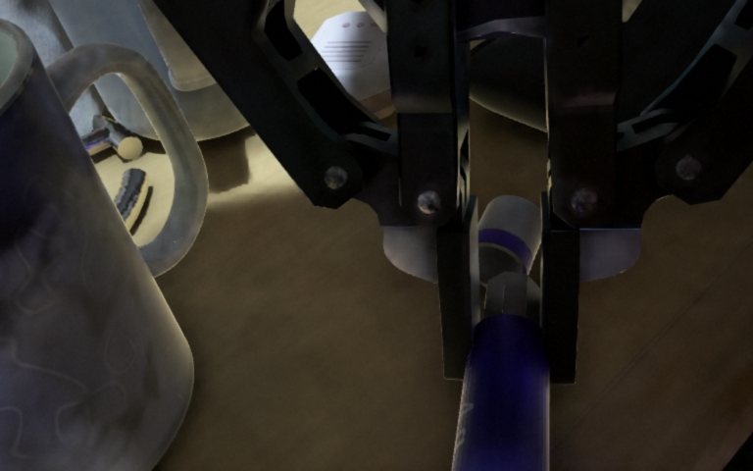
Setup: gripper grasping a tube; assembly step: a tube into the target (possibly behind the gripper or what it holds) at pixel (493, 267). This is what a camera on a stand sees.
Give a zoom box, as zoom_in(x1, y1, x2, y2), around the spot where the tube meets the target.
zoom_in(380, 210, 630, 460)
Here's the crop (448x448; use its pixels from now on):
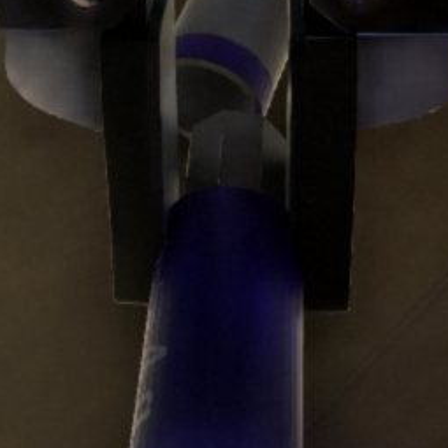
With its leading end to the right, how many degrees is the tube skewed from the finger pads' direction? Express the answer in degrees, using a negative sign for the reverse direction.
2
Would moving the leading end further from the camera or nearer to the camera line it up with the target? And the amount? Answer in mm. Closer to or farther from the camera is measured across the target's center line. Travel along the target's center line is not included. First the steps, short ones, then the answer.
Leading end at (236, 147), target at (203, 103)
Gap along the axis ≈ 10.1 mm
Pushed straight in, it lands at (257, 97)
Its miss has a component of 26.9 px nearer to the camera
Scale that way ≈ 4.54 px/mm
Offset = 26.9 / 4.54 = 5.9 mm
Final answer: 5.9 mm further
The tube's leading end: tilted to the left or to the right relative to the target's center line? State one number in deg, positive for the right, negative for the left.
-11
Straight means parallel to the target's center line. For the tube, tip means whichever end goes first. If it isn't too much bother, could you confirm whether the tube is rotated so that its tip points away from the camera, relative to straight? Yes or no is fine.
Yes
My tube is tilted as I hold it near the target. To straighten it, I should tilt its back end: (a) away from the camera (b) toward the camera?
a
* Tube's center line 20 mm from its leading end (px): (228, 250)
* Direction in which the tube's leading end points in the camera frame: [0.20, -0.58, 0.79]
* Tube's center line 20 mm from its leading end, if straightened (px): (189, 258)
